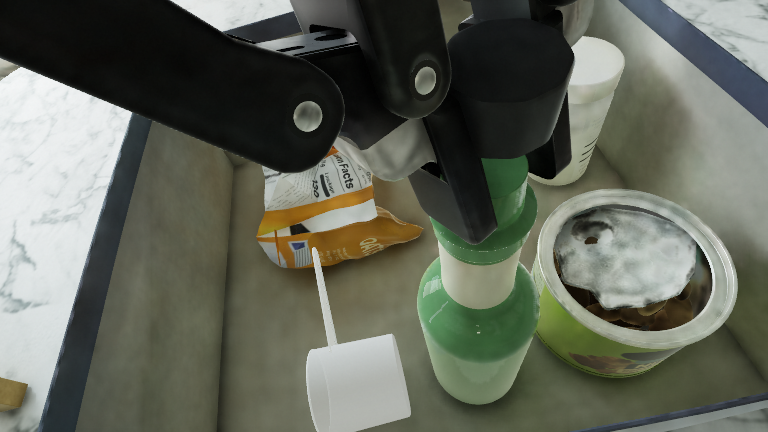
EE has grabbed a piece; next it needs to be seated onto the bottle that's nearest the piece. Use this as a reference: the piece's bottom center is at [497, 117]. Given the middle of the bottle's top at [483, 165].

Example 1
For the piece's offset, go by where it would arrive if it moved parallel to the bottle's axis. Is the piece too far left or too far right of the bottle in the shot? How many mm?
Right, 2.2 mm
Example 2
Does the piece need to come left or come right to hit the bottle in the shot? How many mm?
Left, 2.2 mm
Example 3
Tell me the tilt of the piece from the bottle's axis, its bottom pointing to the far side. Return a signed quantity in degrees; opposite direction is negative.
3.8
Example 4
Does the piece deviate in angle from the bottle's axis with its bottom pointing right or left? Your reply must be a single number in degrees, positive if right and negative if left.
-1.3
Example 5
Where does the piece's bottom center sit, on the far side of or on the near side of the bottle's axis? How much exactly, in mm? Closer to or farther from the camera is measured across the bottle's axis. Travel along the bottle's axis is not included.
far side, 0.6 mm
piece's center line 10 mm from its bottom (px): [501, 77]
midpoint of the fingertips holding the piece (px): [495, 190]
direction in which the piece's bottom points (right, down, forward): [0.16, 0.50, 0.85]
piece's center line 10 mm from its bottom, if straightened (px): [500, 75]
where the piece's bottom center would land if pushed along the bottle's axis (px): [493, 163]
